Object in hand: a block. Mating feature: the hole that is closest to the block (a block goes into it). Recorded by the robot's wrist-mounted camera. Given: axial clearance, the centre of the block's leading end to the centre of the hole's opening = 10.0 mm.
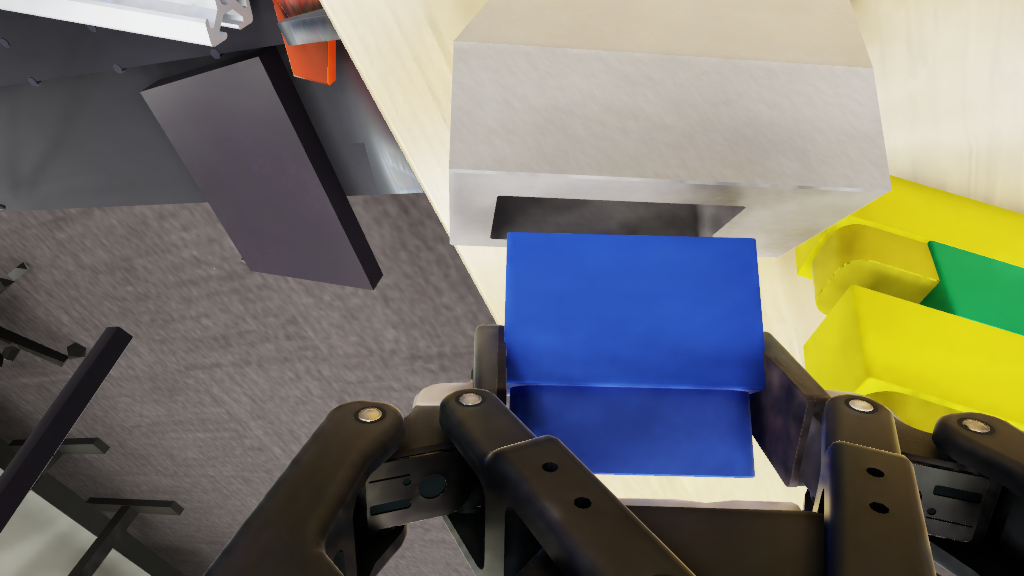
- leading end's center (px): (621, 254)
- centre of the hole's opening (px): (608, 223)
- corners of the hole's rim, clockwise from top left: (497, 195), (747, 206), (698, 246), (489, 238)
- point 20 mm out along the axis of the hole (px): (610, 291)
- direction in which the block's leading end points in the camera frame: [0.02, -0.96, 0.27]
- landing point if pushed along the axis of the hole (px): (620, 220)

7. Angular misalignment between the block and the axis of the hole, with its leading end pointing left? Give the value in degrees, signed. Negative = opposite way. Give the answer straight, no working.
-1

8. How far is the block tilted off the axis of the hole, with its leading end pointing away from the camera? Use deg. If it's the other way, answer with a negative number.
1

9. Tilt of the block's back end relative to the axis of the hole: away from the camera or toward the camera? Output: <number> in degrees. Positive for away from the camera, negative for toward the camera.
-1

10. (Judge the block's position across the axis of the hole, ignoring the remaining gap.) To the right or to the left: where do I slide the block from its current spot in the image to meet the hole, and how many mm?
To the left, 3.2 mm

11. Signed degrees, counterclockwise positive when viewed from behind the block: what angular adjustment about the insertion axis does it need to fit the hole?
-5

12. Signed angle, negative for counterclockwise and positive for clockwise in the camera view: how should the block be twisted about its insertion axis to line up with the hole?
5°

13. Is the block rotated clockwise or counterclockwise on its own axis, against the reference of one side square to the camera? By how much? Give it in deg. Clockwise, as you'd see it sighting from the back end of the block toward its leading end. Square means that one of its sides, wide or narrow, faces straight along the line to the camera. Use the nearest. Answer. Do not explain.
10° clockwise

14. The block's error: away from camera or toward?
Toward the camera.
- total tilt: 1°
